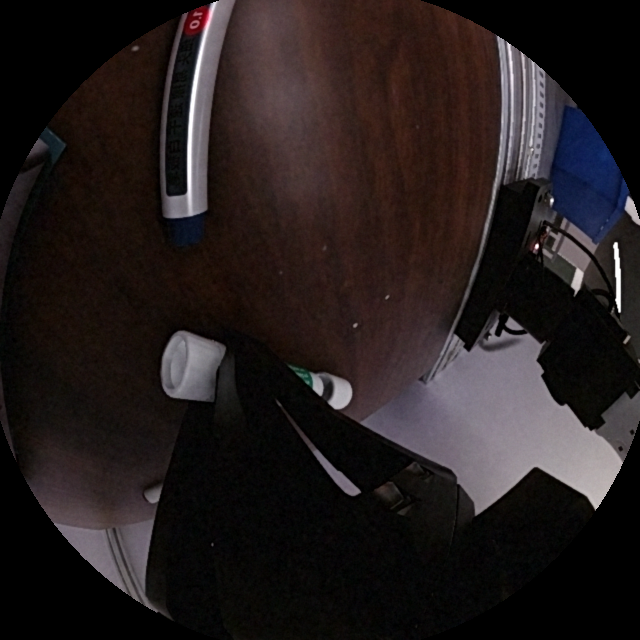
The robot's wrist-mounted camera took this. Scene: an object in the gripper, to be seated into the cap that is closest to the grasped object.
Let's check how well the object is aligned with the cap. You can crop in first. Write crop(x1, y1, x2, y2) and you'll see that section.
crop(260, 370, 360, 470)
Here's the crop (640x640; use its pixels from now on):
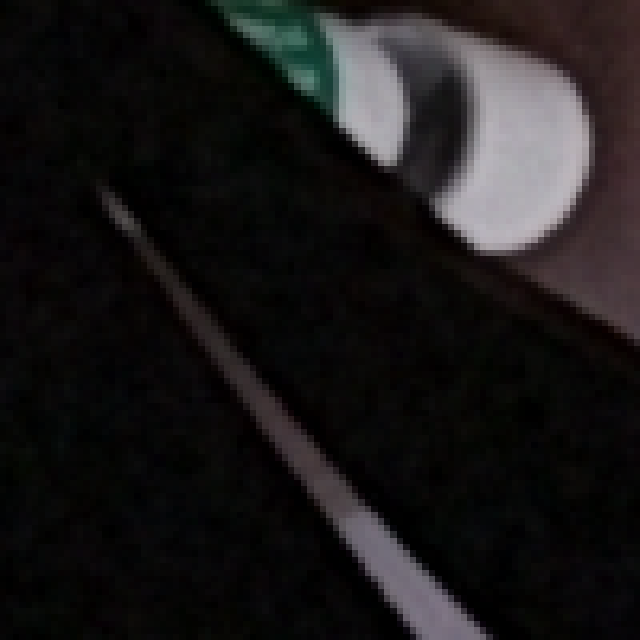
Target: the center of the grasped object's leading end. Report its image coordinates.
(328, 115)
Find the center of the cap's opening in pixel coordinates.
(376, 125)
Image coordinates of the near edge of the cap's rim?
(465, 143)
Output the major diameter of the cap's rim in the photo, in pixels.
201
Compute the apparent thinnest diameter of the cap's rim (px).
171
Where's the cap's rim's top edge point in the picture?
(397, 25)
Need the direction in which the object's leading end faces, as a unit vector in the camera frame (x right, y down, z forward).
[0.47, 0.31, 0.82]
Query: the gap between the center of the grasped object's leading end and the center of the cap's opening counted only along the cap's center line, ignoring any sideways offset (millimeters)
3.5
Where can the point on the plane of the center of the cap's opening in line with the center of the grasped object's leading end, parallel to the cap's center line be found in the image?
(352, 120)
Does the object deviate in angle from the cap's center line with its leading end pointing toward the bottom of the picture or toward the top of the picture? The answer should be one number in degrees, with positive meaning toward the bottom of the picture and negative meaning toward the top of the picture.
-3
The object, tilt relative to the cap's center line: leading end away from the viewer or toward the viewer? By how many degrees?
4° away
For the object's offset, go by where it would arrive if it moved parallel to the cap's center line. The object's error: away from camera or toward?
Away from the camera.
